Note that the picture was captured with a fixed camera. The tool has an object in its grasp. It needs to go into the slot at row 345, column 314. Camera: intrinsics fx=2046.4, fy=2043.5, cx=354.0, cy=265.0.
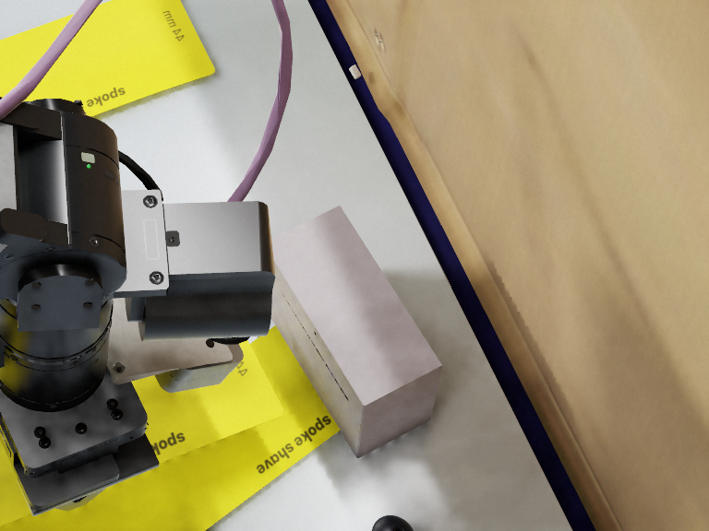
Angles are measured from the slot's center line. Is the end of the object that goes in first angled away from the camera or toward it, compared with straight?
away

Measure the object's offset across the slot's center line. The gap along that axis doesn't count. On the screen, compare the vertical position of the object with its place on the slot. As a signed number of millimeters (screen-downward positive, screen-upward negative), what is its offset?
-8.5 mm

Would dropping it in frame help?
Yes

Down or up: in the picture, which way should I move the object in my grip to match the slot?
down

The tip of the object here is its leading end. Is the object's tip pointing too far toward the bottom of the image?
Yes

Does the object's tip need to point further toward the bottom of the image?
No

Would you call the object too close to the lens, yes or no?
No
